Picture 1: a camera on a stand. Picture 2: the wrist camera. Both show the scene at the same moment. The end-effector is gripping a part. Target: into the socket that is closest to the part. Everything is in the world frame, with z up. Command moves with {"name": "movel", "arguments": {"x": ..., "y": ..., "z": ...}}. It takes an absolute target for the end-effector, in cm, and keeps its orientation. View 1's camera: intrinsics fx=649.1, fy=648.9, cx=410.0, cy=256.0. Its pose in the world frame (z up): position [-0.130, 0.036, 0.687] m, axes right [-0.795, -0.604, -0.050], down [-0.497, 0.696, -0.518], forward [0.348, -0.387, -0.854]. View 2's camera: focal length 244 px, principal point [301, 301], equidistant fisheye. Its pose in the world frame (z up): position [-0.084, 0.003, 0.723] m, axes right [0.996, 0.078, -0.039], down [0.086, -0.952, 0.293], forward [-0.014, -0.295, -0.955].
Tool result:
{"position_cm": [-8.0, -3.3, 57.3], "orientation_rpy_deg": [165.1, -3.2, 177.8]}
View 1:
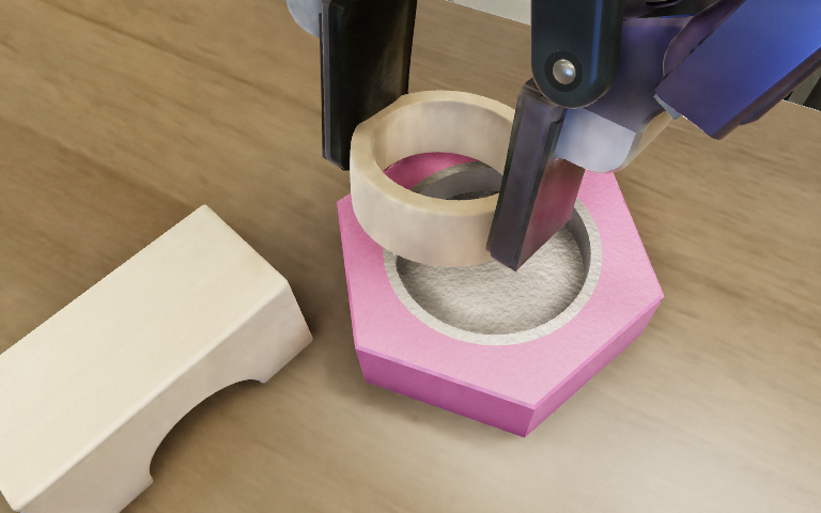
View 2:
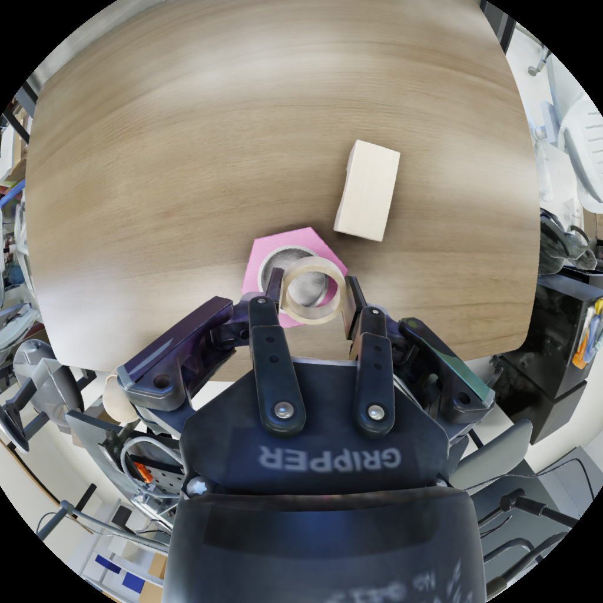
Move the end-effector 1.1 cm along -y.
{"name": "movel", "arguments": {"x": -8.0, "y": -4.4, "z": 57.3}}
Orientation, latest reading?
[165.1, -3.2, 177.8]
